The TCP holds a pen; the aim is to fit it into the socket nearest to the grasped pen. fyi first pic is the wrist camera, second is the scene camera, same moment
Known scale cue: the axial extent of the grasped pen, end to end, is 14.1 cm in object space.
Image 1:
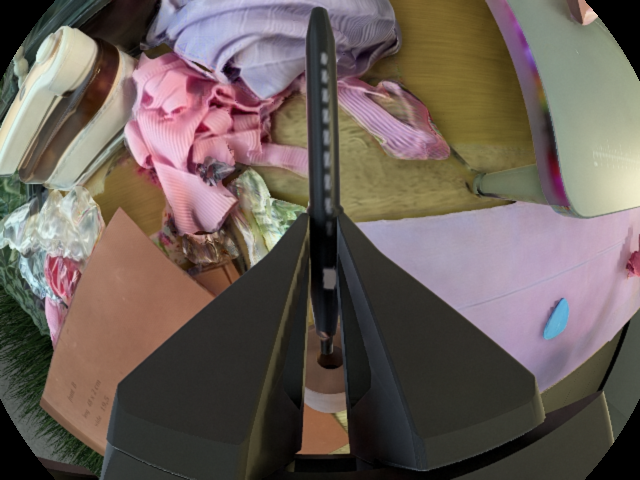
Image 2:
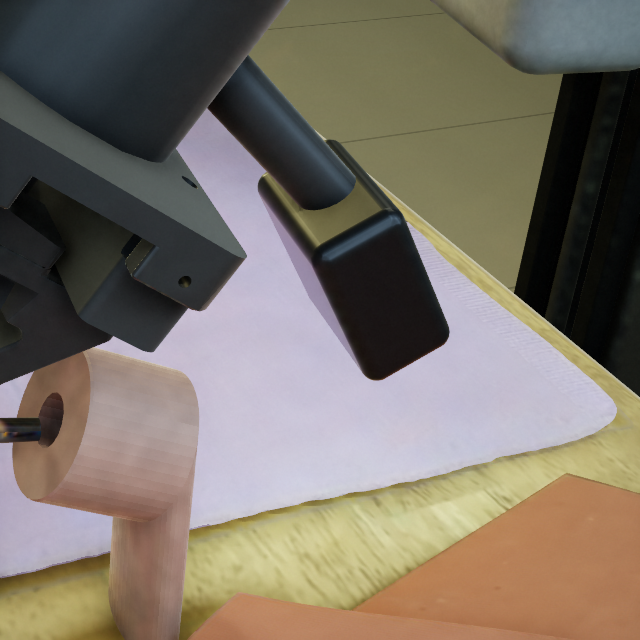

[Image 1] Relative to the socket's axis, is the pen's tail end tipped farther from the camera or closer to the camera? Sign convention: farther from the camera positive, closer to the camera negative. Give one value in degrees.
16
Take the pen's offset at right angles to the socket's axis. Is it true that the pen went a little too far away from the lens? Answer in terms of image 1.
Yes
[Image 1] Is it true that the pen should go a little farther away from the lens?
No
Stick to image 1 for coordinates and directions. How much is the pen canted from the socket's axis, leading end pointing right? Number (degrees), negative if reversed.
0
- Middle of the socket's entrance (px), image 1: (330, 357)
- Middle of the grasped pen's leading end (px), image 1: (326, 350)
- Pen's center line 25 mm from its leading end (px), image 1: (325, 305)
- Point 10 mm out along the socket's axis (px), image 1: (330, 345)
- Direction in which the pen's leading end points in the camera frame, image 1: [0.03, 0.95, 0.30]
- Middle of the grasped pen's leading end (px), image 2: (38, 429)
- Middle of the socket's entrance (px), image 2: (49, 420)
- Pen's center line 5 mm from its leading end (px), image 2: (16, 429)
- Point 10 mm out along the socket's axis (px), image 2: (10, 410)
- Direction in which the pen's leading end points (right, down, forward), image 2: [0.89, 0.02, 0.45]
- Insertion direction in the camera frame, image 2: [0.79, 0.25, 0.57]
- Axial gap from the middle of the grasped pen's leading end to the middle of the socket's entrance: 3 mm
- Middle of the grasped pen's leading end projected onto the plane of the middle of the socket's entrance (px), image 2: (48, 431)
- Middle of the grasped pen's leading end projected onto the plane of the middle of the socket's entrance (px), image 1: (326, 353)
